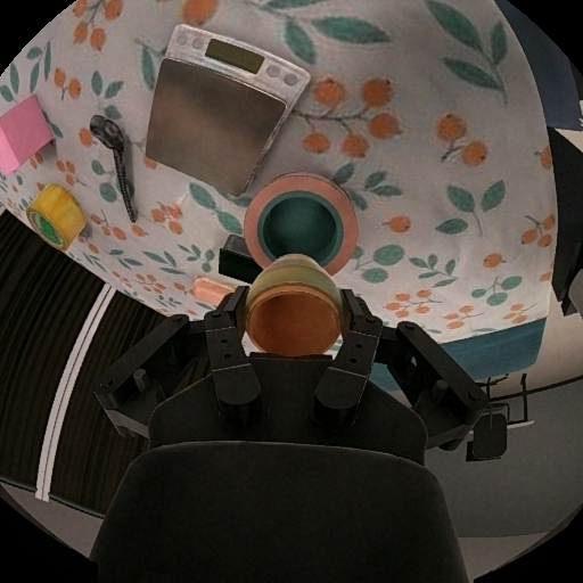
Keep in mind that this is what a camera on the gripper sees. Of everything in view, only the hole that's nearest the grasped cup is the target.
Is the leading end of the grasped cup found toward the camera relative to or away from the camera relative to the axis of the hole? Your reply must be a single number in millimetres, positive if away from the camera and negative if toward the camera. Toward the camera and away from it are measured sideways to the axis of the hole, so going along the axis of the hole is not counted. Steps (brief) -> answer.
Leading end at x=295, y=278, hole at x=299, y=233
Gap along the axis ≈ 27.6 mm
Pushed straight in, it lands at x=299, y=262
Its miss has a component of 27.9 px away from the camera
Scale that way ≈ 1.15 px/mm
Offset = 27.9 / 1.15 = 24.3 mm
So: 24.3
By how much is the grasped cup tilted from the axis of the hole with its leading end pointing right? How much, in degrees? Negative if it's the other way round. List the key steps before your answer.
Leading end at x=295, y=278
50 mm back along its center line: x=293, y=323
If it were straight, that would be at x=285, y=322
The difference has a component of 8.3 px right
At about 1.8 px/mm, that's 8.3 / 1.8 = 4.6 mm
Its back end leans asin(4.6 / 50) = 5° that way, so its leading end points left
So: -5
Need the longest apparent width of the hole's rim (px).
75 px
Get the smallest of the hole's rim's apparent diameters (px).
69 px
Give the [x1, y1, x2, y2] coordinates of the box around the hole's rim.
[263, 196, 337, 267]
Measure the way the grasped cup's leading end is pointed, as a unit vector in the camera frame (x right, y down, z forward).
[0.03, -0.54, 0.84]
